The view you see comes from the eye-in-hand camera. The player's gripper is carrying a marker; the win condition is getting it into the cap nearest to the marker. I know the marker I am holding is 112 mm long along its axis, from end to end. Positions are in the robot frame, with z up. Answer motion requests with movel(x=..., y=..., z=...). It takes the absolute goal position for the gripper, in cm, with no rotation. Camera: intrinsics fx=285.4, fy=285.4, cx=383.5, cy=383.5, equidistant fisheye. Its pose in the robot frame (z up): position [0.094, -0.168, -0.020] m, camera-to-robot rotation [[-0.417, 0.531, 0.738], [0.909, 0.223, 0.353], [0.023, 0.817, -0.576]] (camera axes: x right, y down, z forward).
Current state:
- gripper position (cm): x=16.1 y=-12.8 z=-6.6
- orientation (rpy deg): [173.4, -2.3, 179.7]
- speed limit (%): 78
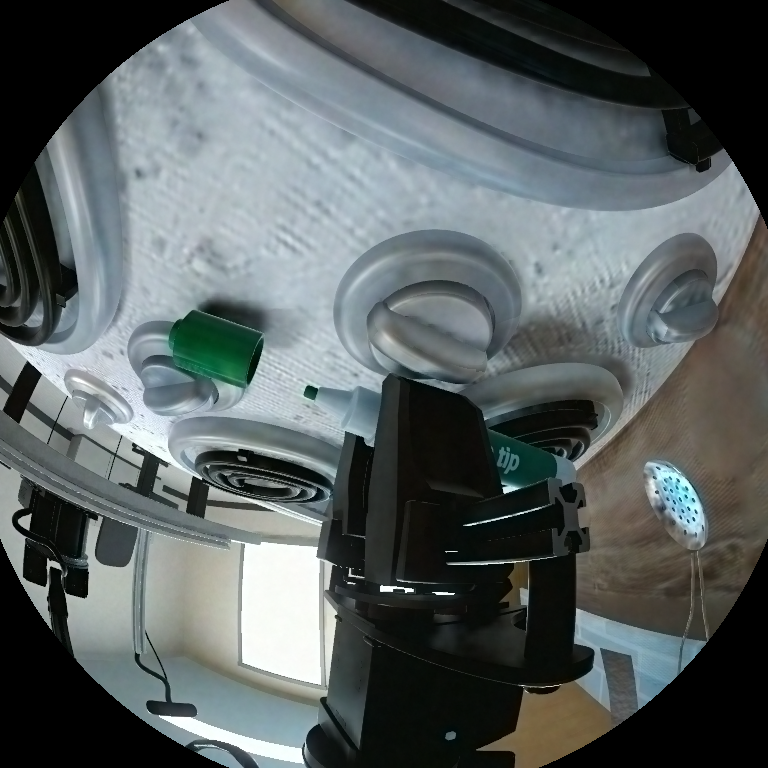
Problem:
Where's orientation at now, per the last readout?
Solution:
[173.4, -2.3, 179.7]
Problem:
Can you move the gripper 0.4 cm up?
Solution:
movel(x=16.1, y=-12.8, z=-6.2)
